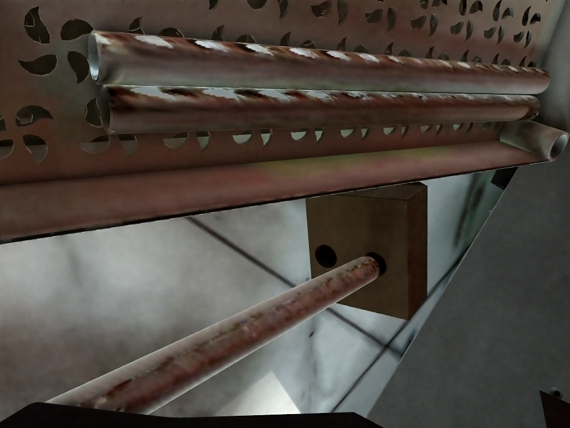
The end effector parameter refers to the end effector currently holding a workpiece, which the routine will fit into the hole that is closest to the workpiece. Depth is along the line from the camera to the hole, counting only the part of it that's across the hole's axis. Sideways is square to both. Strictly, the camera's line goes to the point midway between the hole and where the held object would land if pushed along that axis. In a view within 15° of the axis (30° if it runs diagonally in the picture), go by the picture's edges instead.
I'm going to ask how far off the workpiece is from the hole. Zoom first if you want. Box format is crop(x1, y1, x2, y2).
crop(270, 210, 390, 330)
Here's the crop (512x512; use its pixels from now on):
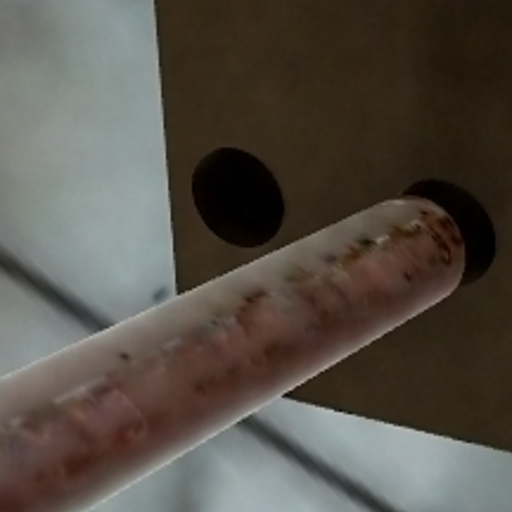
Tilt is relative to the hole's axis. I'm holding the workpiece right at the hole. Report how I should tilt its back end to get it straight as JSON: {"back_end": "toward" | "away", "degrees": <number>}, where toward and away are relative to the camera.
{"back_end": "away", "degrees": 8}
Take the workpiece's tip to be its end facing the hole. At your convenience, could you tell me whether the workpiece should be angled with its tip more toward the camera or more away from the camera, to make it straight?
Toward
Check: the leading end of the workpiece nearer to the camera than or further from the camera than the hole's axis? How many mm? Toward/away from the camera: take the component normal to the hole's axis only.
Nearer, 3.6 mm
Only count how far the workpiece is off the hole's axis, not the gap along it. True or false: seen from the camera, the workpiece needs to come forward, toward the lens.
False
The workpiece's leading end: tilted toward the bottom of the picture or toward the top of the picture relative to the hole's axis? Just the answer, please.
Down
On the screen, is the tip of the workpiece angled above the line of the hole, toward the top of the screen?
No
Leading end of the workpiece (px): [414, 249]
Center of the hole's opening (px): [441, 233]
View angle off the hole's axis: 34°
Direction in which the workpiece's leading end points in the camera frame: [0.56, -0.12, 0.82]
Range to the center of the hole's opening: 27.5 cm
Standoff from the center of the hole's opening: 12.9 mm
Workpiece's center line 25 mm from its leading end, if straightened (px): [328, 323]
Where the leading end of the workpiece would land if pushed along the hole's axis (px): [453, 215]
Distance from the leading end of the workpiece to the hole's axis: 3.7 mm
